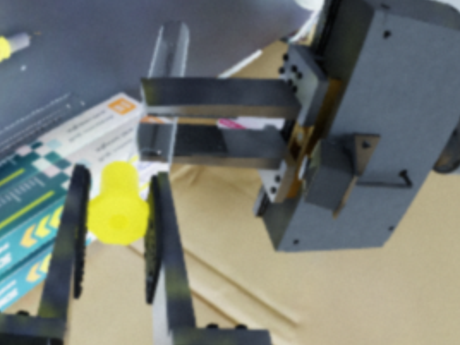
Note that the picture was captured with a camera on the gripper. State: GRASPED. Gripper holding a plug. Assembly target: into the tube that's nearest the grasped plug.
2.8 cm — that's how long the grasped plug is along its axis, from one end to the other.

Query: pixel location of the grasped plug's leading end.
(119,176)
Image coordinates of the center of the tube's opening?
(148,166)
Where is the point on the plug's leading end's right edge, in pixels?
(138,179)
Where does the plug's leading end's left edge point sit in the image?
(100,173)
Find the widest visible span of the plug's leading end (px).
39 px
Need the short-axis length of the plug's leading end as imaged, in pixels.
31 px
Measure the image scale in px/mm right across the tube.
2.3
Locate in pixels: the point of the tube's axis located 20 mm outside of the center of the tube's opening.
(142,198)
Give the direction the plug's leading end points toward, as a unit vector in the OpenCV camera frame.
[-0.02, -0.64, 0.77]
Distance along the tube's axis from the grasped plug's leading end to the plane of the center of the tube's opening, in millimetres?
9.4 mm
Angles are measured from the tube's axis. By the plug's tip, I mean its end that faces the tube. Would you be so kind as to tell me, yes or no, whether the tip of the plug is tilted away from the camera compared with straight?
Yes
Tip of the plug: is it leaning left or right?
Left.
